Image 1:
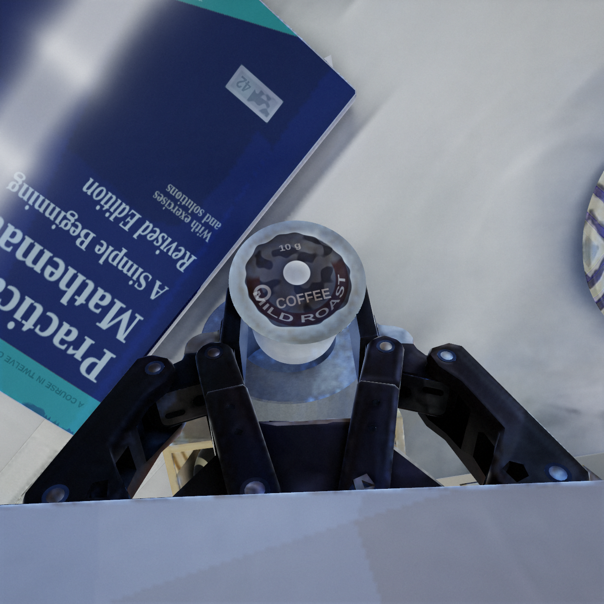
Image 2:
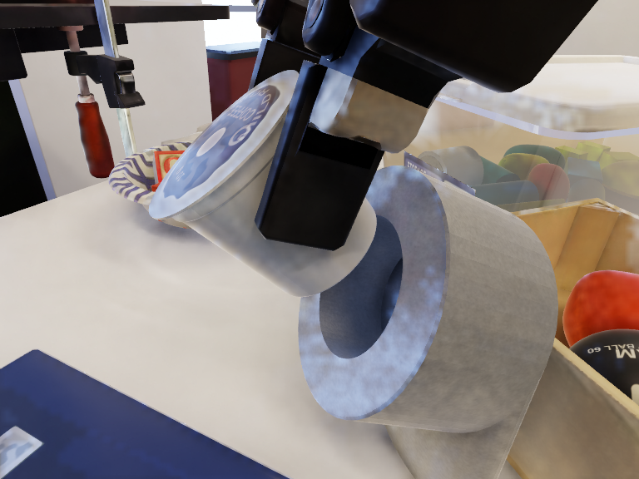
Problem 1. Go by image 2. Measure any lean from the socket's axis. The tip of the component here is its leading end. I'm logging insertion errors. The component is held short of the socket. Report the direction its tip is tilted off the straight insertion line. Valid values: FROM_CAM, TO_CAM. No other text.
FROM_CAM
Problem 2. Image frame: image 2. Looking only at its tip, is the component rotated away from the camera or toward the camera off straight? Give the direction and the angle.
Away from the camera, 12°
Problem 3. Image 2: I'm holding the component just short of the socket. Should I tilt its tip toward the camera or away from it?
Toward the camera.
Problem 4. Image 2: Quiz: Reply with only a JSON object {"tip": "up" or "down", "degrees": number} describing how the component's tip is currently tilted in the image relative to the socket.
{"tip": "down", "degrees": 23}
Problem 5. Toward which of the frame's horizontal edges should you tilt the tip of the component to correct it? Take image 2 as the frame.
Toward the top edge
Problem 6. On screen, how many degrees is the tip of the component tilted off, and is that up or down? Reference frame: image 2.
23°, down
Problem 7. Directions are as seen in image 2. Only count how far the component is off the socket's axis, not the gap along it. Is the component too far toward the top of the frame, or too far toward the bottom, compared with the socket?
Too far toward the top
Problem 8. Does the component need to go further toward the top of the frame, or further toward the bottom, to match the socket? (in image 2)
Further toward the bottom
